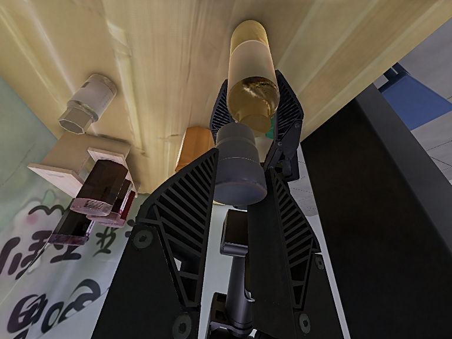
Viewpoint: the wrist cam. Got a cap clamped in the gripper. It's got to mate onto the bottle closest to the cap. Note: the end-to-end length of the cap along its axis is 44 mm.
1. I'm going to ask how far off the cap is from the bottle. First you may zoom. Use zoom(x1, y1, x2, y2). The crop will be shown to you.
zoom(140, 70, 300, 230)
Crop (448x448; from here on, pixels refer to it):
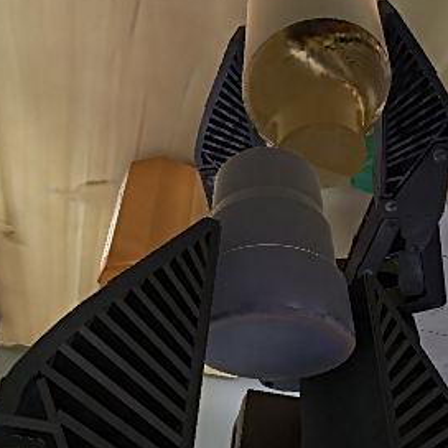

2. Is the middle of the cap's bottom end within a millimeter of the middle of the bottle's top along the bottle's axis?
no

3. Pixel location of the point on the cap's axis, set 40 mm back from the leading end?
[266, 331]

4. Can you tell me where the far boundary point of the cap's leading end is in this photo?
[270, 223]

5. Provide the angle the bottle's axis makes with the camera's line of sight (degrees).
44.1°

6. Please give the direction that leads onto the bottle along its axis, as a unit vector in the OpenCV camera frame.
[0.05, -0.86, 0.51]

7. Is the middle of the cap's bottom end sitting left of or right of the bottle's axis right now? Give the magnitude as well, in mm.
left, 13.8 mm

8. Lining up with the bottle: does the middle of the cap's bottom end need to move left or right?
right

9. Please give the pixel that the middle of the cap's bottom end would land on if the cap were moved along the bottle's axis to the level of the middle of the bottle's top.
[267, 147]

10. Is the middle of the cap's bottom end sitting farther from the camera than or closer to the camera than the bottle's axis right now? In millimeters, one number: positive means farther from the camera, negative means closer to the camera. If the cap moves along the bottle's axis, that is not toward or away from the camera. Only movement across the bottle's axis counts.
-5.1

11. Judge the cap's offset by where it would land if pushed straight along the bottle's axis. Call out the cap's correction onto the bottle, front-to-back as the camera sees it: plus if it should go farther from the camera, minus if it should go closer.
+5.1 mm

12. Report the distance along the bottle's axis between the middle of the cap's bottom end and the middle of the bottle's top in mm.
14.6 mm

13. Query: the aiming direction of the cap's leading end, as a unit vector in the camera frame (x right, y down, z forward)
[0.04, -0.83, 0.55]

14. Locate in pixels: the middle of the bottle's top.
[319, 158]
